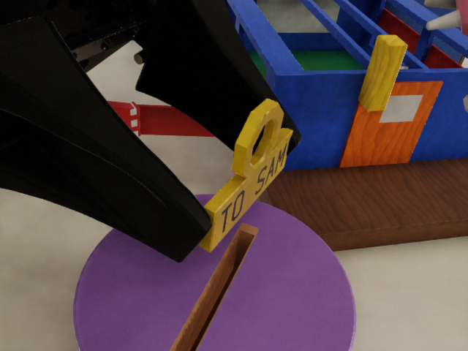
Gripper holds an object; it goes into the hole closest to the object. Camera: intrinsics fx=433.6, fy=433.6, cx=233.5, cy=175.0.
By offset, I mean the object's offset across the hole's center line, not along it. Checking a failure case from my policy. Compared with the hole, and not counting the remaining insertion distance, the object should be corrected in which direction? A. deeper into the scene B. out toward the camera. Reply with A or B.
B
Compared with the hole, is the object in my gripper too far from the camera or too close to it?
It's too far from the camera.
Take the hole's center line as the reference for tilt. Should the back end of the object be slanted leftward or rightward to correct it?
It should be slanted leftward.
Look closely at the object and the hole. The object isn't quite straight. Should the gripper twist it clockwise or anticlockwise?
anticlockwise
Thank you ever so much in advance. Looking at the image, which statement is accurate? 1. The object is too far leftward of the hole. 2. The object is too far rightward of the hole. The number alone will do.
2
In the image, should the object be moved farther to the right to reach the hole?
No
